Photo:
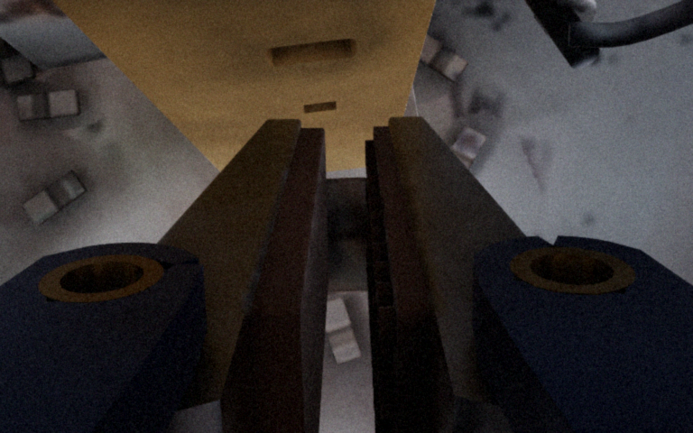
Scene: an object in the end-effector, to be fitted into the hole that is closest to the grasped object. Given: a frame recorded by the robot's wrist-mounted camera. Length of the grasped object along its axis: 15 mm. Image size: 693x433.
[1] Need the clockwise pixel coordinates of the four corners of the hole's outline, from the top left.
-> [262, 48], [357, 37], [357, 56], [268, 67]
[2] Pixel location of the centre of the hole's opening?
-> [311, 52]
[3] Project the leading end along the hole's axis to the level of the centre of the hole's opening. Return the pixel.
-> [328, 57]
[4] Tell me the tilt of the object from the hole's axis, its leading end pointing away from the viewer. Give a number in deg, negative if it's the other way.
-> 1
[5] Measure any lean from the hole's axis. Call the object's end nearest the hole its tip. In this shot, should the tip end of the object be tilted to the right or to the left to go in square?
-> It should be tilted to the left.
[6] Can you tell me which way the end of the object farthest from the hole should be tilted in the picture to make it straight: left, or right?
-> Right
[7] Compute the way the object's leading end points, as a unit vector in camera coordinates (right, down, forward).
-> [-0.04, -0.99, 0.13]
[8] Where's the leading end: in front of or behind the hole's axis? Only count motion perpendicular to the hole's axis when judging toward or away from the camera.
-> behind
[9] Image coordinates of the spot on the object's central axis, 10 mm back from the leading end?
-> [346, 252]
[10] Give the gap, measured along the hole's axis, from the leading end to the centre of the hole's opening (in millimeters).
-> 17.0
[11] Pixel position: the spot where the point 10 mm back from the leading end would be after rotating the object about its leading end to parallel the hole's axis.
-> [353, 252]
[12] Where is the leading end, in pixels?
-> [343, 178]
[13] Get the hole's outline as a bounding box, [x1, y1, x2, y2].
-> [262, 37, 357, 67]
